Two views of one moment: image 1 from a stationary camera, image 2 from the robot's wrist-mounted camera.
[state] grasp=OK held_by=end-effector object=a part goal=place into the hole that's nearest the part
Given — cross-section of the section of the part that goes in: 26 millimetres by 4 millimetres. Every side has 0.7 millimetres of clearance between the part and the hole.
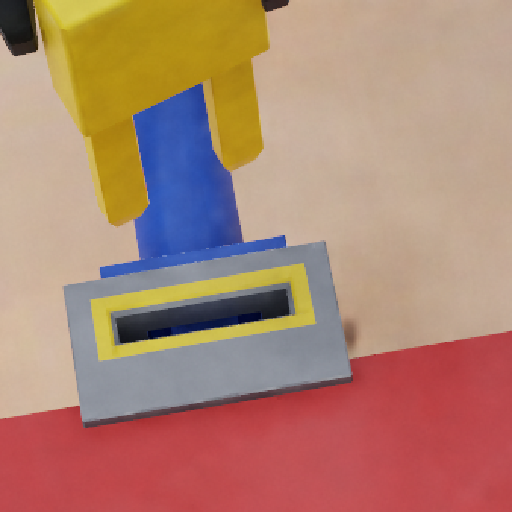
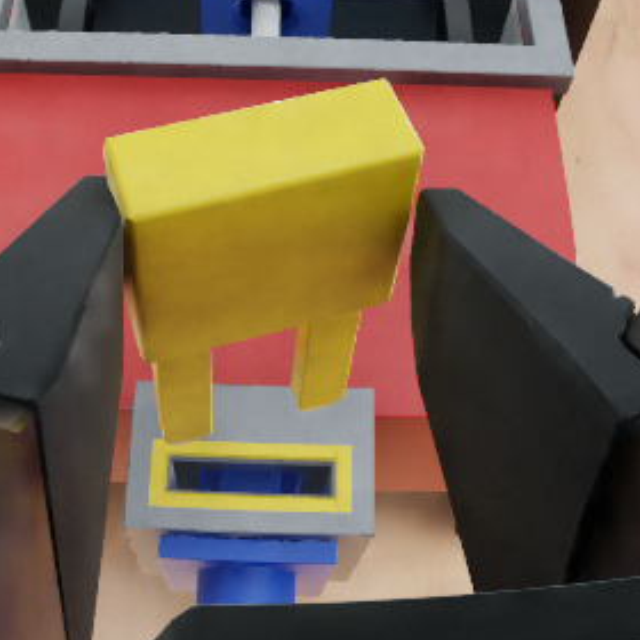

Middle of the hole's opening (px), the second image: x=251, y=476
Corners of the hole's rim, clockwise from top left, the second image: x=168, y=454, x=335, y=459, x=335, y=497, x=166, y=491
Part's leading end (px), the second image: x=251, y=421
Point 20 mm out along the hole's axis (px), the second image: x=252, y=440
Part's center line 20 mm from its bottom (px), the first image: x=171, y=118
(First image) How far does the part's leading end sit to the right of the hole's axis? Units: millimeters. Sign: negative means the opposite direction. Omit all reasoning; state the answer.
0.3
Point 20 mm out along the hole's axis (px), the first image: x=189, y=232
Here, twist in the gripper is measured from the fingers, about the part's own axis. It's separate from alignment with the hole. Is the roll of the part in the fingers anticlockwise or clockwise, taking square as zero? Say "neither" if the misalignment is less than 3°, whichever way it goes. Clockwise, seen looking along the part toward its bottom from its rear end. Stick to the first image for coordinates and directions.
Anticlockwise
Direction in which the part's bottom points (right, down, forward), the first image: [0.07, 0.49, 0.87]
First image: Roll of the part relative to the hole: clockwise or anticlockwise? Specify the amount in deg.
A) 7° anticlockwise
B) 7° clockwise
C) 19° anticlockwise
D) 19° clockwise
C
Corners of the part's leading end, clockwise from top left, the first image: x=107, y=219, x=252, y=148, x=260, y=160, x=114, y=232
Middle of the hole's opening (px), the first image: x=202, y=311
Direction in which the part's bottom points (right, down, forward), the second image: [0.01, 0.67, 0.74]
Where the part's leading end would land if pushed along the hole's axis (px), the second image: x=249, y=477
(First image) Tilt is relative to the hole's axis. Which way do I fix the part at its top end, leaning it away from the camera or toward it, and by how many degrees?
Away from the camera, 7°
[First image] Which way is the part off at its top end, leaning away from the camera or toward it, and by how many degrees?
Toward the camera, 7°
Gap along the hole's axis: 30.0 mm
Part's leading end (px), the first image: x=183, y=190
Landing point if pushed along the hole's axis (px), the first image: x=203, y=310
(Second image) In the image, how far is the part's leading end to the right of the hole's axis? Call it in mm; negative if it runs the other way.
-0.3
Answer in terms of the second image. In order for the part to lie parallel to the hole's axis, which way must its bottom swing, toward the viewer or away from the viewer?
Away
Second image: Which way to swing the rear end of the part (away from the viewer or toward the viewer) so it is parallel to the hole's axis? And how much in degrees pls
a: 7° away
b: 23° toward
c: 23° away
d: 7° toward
d
